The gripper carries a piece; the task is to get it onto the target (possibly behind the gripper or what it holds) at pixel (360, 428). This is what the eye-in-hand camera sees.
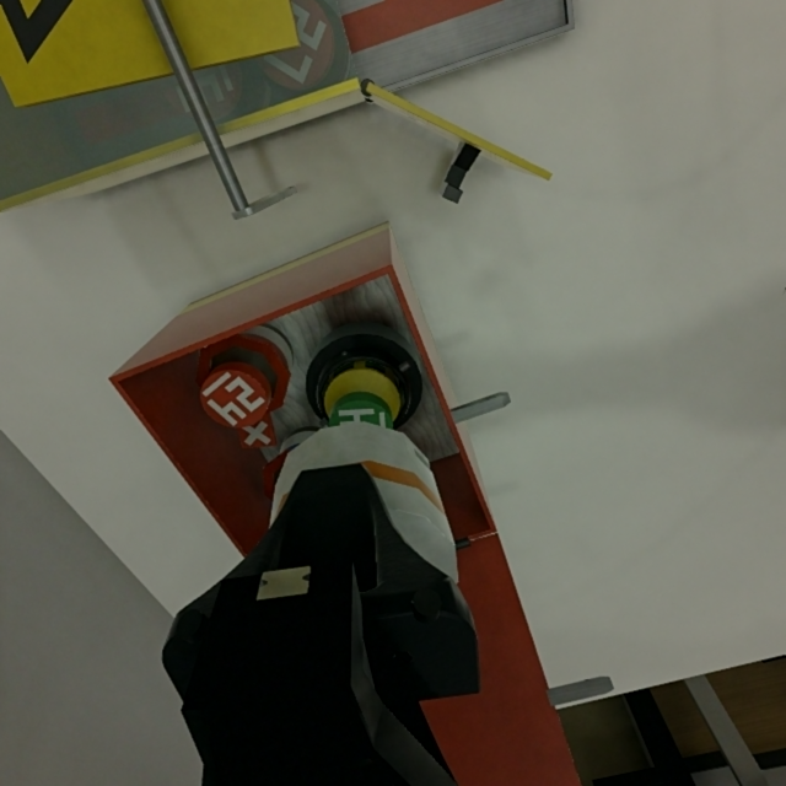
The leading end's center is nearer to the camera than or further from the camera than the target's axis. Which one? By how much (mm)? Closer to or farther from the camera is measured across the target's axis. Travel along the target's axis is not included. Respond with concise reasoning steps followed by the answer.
Leading end at x=355, y=488, target at x=360, y=428
Gap along the axis ≈ 51.8 mm
Pushed straight on, it lands at x=360, y=421
Its miss has a component of 6.9 px nearer to the camera
Scale that way ≈ 1.68 px/mm
Offset = 6.9 / 1.68 = 4.1 mm
So: Nearer, 4.1 mm

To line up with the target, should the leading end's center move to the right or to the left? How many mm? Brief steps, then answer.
Leading end at x=355, y=488, target at x=360, y=428
Gap along the axis ≈ 51.8 mm
Pushed straight on, it lands at x=360, y=421
Its miss has a component of 1.0 px to the left
Scale that way ≈ 1.98 px/mm
Offset = 1.0 / 1.98 = 0.5 mm
So: Right, 0.5 mm

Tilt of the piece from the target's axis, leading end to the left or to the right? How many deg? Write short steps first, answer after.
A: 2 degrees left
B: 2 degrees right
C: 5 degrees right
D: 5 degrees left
Leading end at x=355, y=488
10 mm back along its center line: x=356, y=504
If it were straight, that would be at x=354, y=504
The difference has a component of 2.4 px to the right
At about 2.55 px/mm, that's 2.4 / 2.55 = 0.9 mm
Its back end leans asin(0.9 / 10) = 5° that way, so its leading end points to the left
So: D
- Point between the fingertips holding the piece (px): x=357, y=554
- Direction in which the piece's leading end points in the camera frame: [-0.12, -0.46, 0.88]
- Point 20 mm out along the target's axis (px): x=359, y=451
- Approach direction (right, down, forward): [-0.02, -0.47, 0.88]
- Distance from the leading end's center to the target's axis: 4.1 mm
